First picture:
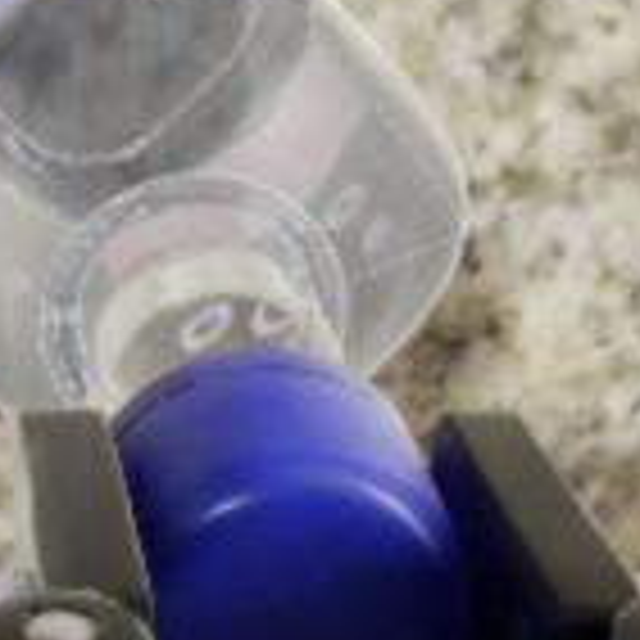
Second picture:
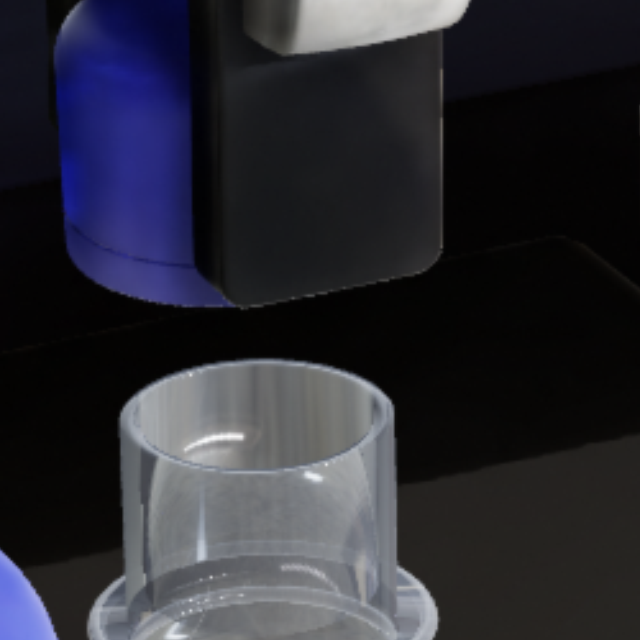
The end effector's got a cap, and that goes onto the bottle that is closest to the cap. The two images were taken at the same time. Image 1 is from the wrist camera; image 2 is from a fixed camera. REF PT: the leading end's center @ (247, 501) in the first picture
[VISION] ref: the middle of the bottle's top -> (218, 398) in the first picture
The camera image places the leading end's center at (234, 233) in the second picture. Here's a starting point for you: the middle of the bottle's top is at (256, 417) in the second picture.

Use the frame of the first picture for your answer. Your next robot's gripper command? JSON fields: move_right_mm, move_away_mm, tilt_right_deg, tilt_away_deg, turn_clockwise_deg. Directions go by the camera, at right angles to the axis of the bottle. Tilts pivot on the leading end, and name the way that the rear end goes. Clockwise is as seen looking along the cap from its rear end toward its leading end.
{"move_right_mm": 0.4, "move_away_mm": -1.7, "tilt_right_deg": 0, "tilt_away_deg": -3, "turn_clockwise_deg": 0}
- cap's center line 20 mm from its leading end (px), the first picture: (285, 623)
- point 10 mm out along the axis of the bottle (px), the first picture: (232, 442)
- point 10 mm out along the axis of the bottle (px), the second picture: (253, 318)
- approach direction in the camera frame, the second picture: [0.01, 0.91, 0.41]
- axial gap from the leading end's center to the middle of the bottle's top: 18.9 mm
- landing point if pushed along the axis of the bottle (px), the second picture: (240, 422)
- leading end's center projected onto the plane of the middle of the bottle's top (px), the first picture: (220, 415)
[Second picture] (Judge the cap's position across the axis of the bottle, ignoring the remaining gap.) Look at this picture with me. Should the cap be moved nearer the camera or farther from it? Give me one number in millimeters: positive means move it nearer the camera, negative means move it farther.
-0.9 mm
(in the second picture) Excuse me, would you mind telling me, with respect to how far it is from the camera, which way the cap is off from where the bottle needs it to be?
Too near the camera
